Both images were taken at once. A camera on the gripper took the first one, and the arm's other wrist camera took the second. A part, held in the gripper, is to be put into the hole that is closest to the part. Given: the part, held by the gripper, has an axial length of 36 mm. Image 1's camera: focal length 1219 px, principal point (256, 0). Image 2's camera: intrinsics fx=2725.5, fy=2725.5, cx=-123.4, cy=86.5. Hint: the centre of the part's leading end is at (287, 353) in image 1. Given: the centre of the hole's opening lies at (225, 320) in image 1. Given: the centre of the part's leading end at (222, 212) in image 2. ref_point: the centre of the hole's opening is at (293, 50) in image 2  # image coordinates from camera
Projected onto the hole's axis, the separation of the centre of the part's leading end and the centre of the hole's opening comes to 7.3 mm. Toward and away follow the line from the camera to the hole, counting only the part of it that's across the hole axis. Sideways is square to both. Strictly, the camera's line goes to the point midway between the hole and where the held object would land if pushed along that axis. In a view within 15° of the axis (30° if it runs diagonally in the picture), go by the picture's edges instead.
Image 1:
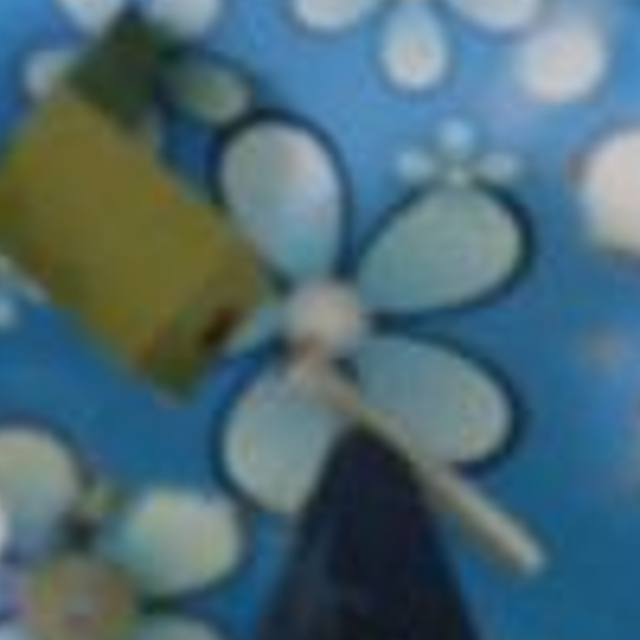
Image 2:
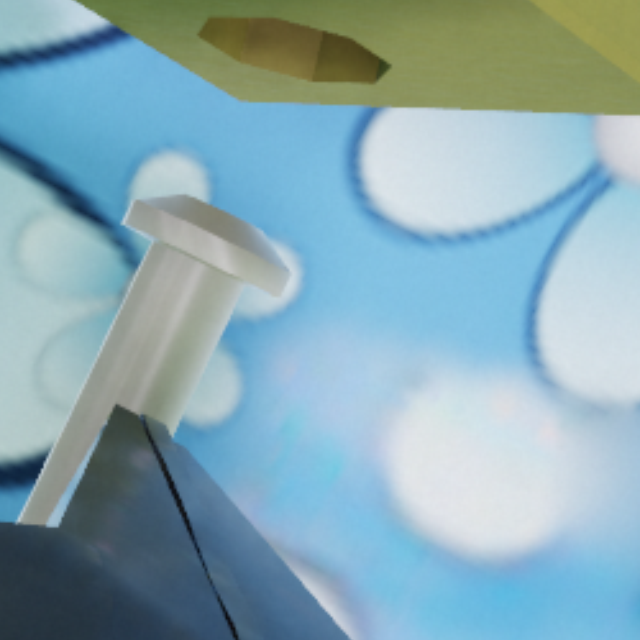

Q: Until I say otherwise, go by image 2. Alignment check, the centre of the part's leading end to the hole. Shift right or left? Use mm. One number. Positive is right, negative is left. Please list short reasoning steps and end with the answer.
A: Leading end at (222, 212), hole at (293, 50)
Gap along the axis ≈ 7.3 mm
Pushed straight in, it lands at (258, 63)
Its miss has a component of 31.1 px left
Scale that way ≈ 22.07 px/mm
Offset = 31.1 / 22.07 = 1.4 mm
=> 1.4

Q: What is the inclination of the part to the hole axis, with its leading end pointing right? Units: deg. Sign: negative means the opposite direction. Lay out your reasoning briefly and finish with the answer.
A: Leading end at (222, 212)
10 mm back along its center line: (127, 409)
If it were straight, that would be at (171, 423)
The difference has a component of 46.6 px left
At about 22.24 px/mm, that's 46.6 / 22.24 = 2.1 mm
Its rear end leans asin(2.1 / 10) = 12° that way, so its leading end points right
=> 12

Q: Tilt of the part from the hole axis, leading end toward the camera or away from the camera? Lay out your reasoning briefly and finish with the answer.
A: If it were straight, the part would be seen about 77° from end-on
It's seen about 88° from end-on
Its rear end leans 88 - 77 = 11° away from the camera, so its leading end points toward the camera
=> Toward

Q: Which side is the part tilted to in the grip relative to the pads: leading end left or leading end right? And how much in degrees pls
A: Left, 1 deg

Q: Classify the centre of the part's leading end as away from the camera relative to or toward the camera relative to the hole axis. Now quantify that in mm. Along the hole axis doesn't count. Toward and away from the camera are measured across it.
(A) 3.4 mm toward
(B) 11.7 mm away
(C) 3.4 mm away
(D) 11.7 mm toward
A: C

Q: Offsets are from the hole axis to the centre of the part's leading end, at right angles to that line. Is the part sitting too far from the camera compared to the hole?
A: Yes

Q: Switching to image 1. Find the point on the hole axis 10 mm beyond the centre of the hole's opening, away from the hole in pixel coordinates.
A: (290, 376)

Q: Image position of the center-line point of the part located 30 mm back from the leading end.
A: (494, 532)

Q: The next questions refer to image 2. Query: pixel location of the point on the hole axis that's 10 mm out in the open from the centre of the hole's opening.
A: (243, 261)

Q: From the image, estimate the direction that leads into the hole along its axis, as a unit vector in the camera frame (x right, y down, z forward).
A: [0.26, -0.94, 0.23]

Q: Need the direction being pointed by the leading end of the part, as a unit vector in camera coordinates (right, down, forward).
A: [0.44, -0.90, 0.03]

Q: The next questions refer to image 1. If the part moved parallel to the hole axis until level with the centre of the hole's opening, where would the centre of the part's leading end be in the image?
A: (240, 313)
